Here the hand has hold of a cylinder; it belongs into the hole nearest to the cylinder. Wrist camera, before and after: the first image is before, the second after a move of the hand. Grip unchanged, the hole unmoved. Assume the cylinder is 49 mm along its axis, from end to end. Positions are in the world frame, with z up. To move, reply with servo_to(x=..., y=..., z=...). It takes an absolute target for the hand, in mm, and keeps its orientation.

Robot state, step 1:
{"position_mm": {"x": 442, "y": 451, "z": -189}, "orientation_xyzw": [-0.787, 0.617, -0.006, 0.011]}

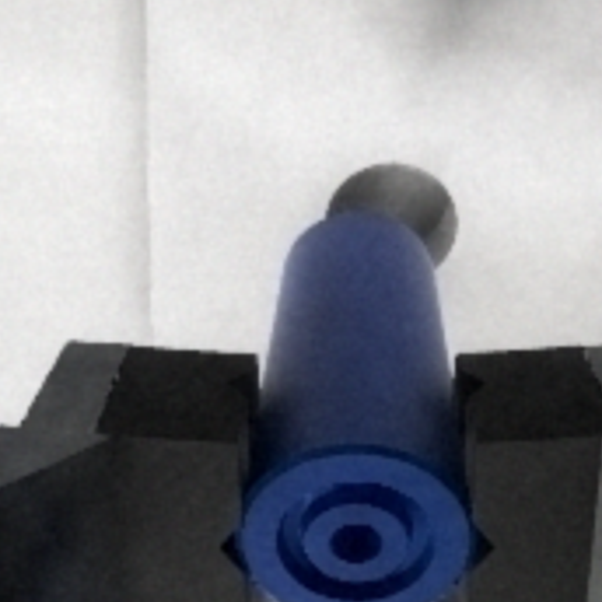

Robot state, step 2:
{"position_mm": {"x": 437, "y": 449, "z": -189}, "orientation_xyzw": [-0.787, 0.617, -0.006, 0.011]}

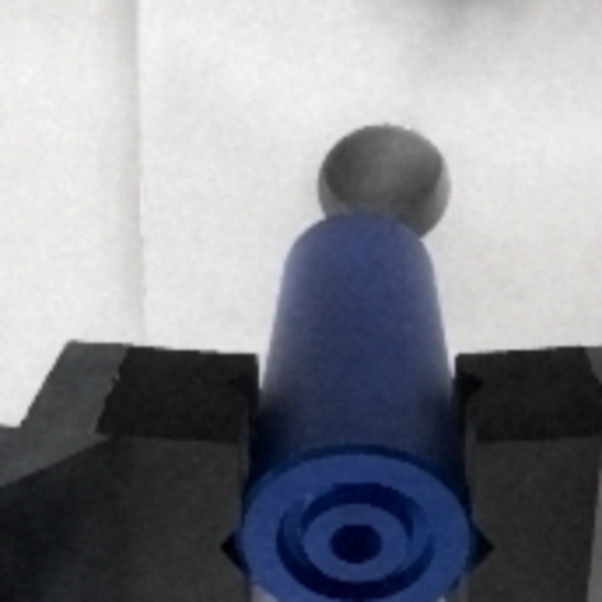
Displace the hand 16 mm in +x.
servo_to(x=453, y=449, z=-189)
